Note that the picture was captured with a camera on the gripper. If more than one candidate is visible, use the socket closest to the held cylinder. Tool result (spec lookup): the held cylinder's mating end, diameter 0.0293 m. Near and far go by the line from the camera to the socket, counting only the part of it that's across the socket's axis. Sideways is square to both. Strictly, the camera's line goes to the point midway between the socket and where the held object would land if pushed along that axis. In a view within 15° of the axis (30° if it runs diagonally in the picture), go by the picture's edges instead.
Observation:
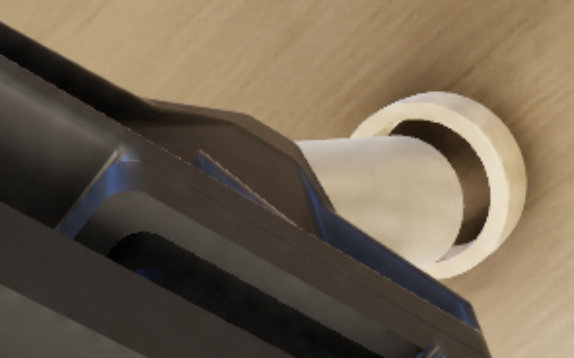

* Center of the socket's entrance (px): (419, 191)
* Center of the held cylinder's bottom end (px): (399, 203)
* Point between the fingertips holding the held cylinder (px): (206, 203)
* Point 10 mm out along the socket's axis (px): (403, 201)
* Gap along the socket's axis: 12 mm
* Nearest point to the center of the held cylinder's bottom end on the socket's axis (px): (400, 203)
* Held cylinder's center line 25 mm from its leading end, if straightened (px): (353, 232)
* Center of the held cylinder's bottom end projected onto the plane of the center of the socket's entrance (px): (419, 191)
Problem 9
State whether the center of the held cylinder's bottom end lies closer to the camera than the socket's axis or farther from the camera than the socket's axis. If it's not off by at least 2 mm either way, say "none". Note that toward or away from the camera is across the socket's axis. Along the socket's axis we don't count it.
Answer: none
